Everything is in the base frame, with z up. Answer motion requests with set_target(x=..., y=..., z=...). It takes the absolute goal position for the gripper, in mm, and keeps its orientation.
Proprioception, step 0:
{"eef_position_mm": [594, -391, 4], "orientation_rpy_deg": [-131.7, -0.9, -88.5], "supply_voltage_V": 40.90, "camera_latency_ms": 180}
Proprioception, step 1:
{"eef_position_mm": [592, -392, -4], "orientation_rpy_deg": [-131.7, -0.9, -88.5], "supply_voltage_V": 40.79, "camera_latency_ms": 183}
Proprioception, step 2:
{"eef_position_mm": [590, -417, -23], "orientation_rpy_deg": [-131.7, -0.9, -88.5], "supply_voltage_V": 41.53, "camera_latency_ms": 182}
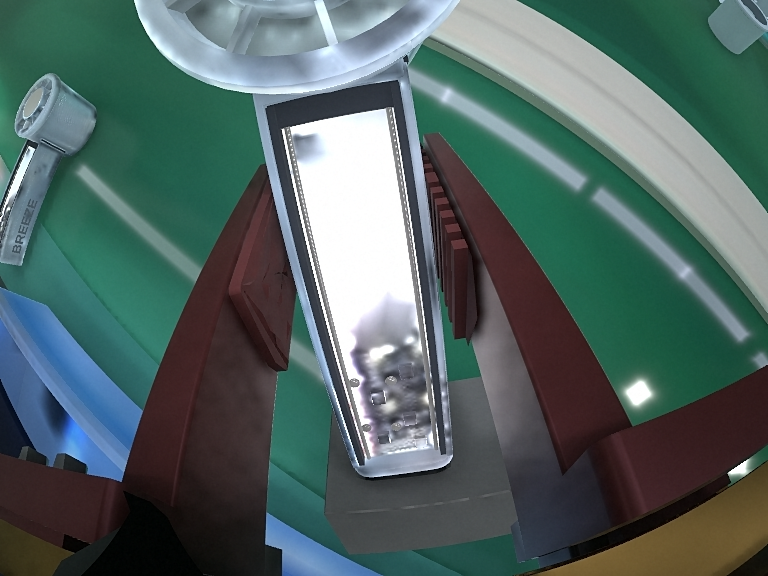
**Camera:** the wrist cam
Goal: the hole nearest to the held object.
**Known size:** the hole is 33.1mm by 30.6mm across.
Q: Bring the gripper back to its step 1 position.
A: set_target(x=592, y=-392, z=-4)
